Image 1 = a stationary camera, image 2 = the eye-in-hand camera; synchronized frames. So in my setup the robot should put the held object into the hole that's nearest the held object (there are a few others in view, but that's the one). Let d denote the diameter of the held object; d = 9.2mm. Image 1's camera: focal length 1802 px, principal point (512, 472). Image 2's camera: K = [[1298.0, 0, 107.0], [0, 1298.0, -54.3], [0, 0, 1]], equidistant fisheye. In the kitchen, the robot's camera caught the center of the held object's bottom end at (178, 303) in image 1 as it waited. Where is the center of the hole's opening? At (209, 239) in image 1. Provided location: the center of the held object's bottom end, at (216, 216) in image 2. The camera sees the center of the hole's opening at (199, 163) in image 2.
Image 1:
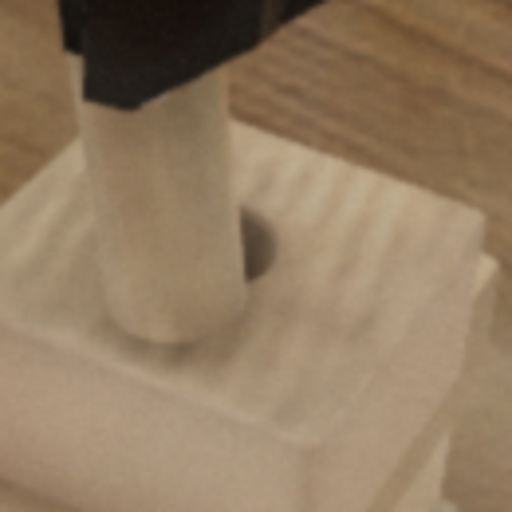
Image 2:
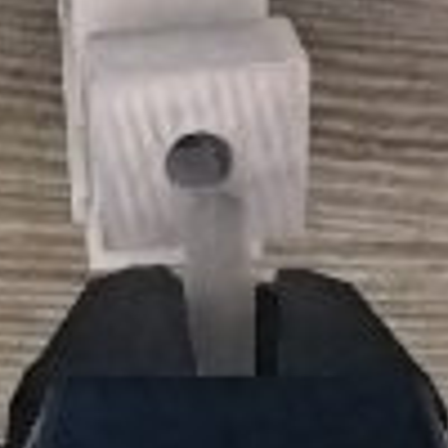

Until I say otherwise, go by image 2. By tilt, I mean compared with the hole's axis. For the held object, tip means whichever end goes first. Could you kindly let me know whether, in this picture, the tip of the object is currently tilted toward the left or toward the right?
The tip is tilted toward the right.
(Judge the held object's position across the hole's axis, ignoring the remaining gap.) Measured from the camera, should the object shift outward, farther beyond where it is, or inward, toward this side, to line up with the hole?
Inward
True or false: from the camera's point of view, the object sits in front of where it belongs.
False
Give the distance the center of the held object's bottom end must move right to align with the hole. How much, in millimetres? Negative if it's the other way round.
-0.5
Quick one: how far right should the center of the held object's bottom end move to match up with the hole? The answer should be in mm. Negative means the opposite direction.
-0.5
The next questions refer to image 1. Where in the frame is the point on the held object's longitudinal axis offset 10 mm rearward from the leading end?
(162, 178)
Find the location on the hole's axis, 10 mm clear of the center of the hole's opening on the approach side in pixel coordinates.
(213, 123)
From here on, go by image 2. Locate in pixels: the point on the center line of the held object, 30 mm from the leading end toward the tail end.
(220, 347)
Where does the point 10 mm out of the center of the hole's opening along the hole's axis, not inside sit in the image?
(209, 200)
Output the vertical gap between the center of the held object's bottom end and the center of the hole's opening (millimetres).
1.2 mm
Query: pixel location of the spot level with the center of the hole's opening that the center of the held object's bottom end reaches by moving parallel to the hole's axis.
(215, 212)
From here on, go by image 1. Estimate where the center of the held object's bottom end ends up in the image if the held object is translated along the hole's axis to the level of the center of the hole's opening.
(178, 317)
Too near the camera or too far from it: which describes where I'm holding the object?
Too near the camera.
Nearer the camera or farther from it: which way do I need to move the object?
Farther from it.
